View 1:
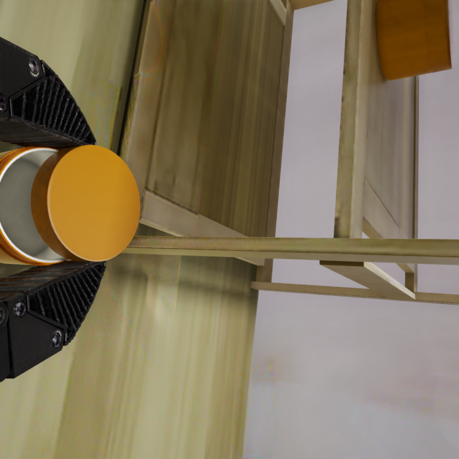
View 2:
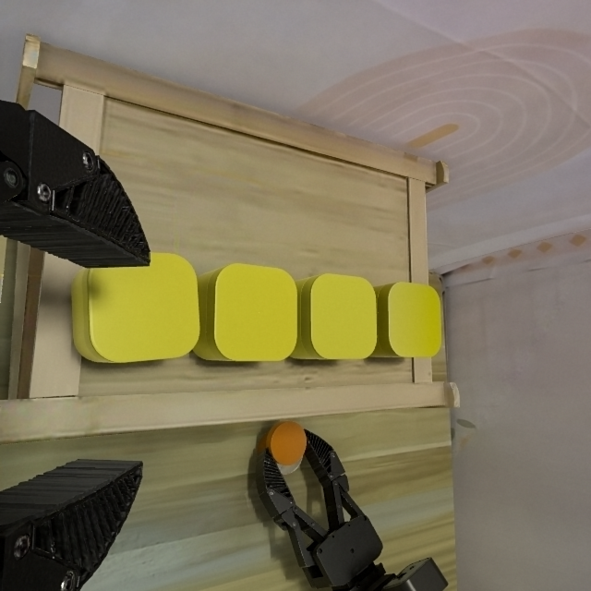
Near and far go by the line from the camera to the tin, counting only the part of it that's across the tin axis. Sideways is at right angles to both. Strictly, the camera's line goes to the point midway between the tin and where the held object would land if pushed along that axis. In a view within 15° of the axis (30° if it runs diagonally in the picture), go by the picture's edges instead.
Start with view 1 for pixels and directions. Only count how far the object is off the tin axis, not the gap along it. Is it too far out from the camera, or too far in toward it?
Too far out from the camera, 14.8 mm.
